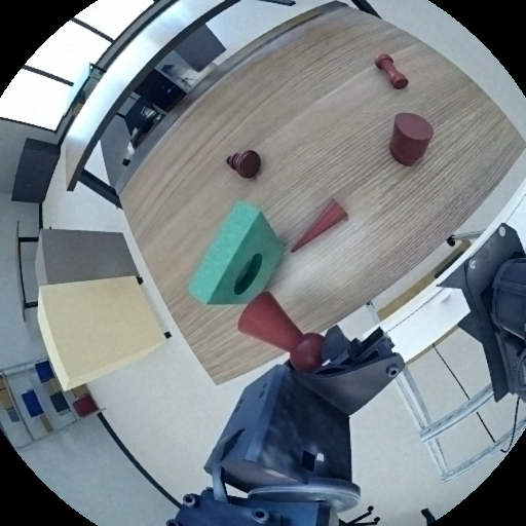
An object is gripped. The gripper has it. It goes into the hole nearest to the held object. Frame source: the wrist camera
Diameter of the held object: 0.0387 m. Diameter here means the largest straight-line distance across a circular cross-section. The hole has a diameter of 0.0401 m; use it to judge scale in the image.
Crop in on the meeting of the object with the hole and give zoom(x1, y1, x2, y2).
zoom(130, 170, 360, 400)
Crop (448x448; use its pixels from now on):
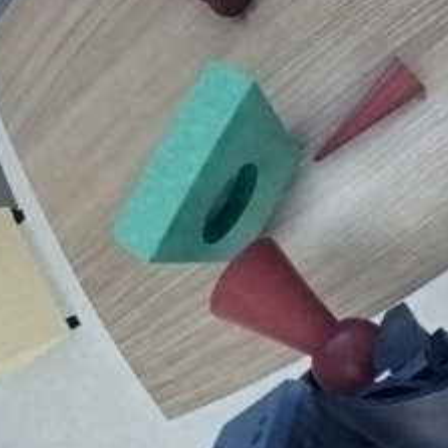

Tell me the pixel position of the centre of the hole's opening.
(231, 204)

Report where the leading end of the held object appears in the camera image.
(240, 275)

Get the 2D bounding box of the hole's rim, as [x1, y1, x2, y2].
[202, 162, 257, 244]

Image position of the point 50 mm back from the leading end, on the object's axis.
(345, 350)

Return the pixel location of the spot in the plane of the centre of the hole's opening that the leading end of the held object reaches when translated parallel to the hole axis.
(197, 247)

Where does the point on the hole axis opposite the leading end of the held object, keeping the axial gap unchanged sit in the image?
(273, 229)

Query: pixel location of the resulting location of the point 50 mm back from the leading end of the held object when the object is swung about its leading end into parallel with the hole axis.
(350, 341)

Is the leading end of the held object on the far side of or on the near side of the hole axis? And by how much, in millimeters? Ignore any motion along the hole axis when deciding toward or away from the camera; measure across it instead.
Hard to tell from this view: probably between 13.0 mm to the near side and 1.0 mm to the near side. I'd look again from closer, or from another side.

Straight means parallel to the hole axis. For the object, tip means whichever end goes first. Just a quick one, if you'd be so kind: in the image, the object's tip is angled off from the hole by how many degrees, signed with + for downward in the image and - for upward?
-4°

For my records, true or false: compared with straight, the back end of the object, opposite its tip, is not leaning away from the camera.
True

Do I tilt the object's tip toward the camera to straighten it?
Yes.

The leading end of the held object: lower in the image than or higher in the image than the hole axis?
Lower

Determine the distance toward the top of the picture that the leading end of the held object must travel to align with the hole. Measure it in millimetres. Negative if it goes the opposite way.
22.9
